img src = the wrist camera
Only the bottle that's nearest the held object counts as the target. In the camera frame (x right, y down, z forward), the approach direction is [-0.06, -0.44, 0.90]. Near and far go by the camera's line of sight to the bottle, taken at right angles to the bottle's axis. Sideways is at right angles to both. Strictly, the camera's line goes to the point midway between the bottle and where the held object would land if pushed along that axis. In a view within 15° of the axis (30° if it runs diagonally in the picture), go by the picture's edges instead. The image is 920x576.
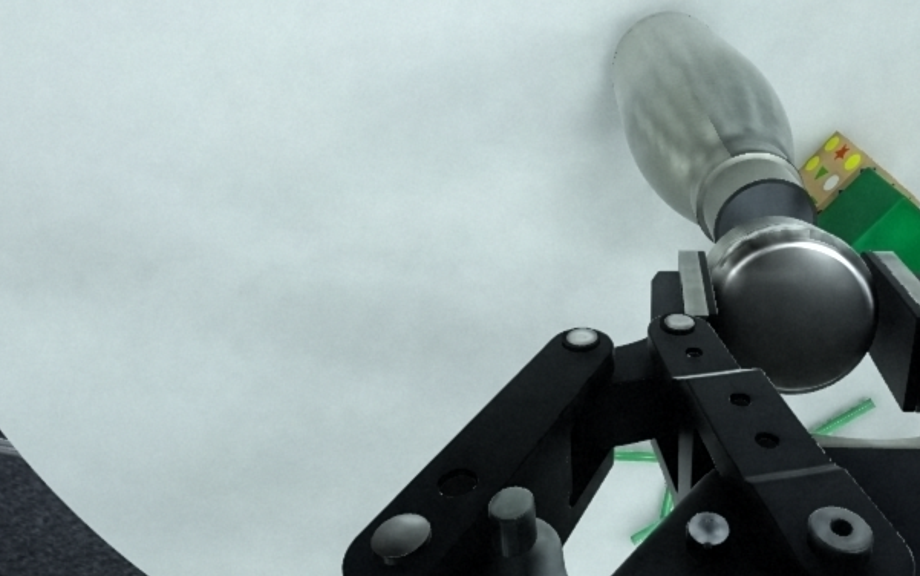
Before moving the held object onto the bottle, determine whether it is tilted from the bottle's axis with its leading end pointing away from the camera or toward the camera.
Away

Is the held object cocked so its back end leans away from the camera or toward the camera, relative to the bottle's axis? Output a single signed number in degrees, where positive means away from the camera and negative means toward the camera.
-19

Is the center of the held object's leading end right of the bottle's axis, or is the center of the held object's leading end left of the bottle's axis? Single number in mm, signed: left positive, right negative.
+7.3

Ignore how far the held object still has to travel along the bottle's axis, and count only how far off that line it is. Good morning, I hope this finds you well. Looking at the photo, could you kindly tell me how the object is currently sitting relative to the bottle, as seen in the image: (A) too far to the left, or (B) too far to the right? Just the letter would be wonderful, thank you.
A

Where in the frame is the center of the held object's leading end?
[772, 290]

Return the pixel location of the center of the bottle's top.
[765, 227]

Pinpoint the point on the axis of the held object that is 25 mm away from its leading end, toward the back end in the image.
[793, 314]

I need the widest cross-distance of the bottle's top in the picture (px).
108 px

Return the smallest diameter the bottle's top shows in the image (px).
91 px

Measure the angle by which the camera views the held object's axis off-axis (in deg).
16°

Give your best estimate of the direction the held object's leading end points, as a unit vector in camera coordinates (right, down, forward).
[0.05, -0.14, 0.99]

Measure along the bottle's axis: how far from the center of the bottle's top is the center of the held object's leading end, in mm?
31.5 mm

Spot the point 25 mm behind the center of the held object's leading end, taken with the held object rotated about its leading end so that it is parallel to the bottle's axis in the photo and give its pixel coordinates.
[803, 346]

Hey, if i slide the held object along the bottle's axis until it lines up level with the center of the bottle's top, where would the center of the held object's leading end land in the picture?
[743, 237]
